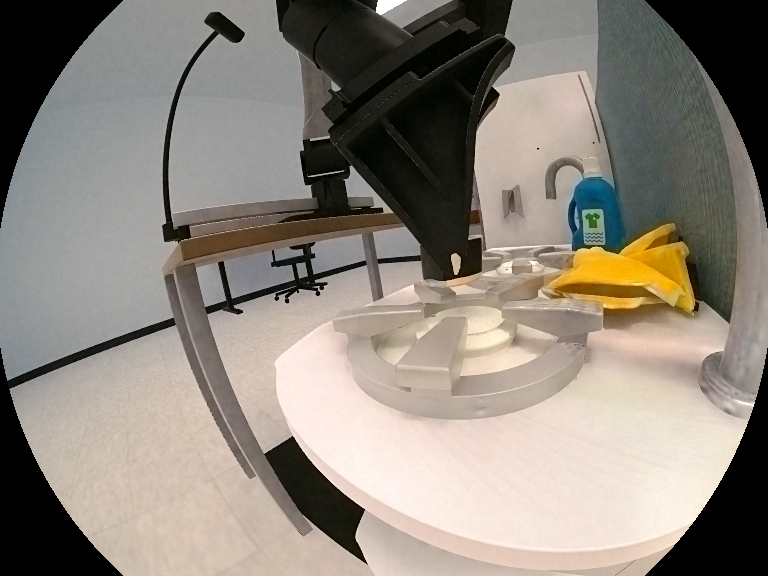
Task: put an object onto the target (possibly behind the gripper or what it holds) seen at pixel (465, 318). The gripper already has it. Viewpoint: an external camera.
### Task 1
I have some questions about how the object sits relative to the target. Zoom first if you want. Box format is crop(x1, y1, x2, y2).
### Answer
crop(390, 240, 540, 390)
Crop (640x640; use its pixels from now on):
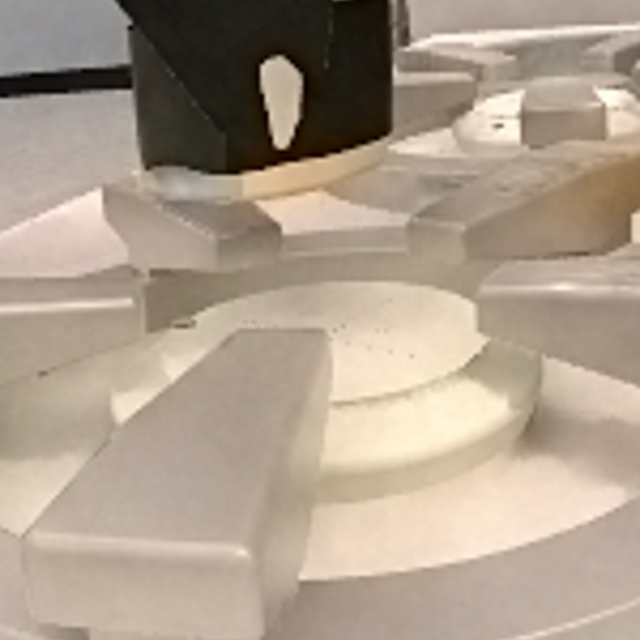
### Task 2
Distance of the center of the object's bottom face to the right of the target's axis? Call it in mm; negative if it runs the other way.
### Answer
-6
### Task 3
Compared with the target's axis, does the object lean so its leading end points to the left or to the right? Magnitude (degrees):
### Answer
Right, 1°
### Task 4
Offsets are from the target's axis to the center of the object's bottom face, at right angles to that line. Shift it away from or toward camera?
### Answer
Toward
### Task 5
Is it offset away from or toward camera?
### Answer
Away
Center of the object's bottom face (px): (264, 177)
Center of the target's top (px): (323, 333)
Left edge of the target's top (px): (154, 348)
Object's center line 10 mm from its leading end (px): (253, 100)
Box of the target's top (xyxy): [155, 280, 492, 402]
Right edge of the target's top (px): (490, 315)
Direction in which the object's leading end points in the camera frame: [0.18, 0.97, 0.17]
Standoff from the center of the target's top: 19 mm
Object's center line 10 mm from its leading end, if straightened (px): (255, 100)
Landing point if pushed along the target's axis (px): (278, 316)
